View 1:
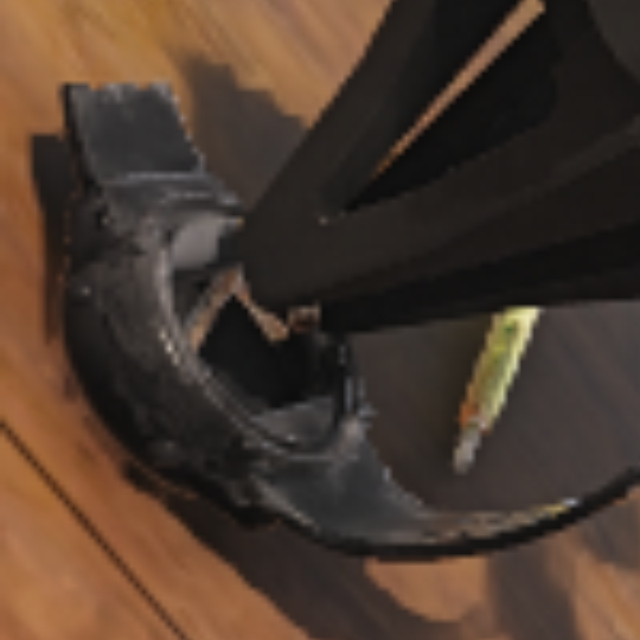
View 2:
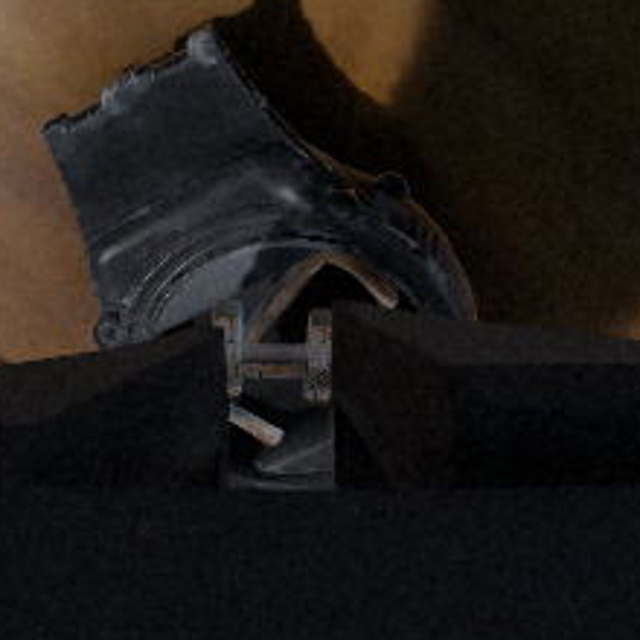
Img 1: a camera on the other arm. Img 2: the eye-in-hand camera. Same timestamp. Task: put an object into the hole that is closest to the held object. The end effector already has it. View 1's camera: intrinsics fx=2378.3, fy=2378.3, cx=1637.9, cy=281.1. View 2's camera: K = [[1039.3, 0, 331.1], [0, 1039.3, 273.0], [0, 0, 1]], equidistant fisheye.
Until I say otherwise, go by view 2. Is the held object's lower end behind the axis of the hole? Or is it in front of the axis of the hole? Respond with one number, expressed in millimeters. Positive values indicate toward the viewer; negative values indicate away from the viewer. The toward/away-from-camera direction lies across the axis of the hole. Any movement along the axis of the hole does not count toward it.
+6.8

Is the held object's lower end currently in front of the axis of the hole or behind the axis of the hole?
In front
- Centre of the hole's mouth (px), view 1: (261, 330)
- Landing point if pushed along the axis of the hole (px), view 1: (246, 287)
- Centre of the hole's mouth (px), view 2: (290, 372)

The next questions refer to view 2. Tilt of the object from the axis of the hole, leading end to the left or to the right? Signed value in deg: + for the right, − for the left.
0
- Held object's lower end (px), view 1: (268, 276)
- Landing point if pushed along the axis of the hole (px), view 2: (275, 326)
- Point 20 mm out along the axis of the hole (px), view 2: (290, 477)
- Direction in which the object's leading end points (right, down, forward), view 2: [-0.03, -0.60, 0.80]

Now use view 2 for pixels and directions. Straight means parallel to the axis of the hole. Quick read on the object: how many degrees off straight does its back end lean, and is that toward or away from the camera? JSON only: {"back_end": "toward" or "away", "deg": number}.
{"back_end": "away", "deg": 7}
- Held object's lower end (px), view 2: (274, 343)

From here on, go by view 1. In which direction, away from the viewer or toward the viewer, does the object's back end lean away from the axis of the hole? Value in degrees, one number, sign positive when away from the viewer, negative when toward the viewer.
-4

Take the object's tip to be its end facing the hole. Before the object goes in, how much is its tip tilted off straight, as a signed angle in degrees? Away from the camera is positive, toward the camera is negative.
+4°
